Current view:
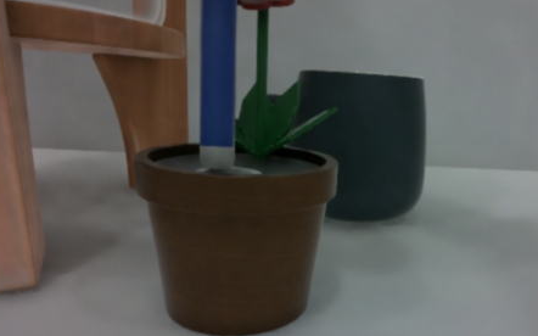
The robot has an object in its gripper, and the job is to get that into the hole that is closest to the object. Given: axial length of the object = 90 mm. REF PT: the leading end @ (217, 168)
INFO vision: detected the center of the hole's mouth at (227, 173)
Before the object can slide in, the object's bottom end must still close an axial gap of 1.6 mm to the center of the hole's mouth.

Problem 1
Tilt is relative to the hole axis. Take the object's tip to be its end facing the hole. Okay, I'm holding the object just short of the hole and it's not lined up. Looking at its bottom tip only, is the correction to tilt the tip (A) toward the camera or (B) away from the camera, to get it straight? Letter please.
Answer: B
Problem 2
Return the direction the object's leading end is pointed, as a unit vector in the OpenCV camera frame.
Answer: [-0.05, 0.99, 0.14]
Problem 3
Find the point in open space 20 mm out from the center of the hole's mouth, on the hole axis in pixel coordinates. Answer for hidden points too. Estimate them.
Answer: (228, 110)
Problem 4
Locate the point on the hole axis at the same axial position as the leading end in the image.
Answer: (227, 168)
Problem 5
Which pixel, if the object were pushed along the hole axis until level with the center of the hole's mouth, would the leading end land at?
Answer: (217, 173)
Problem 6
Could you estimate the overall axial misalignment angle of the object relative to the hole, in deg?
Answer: 7
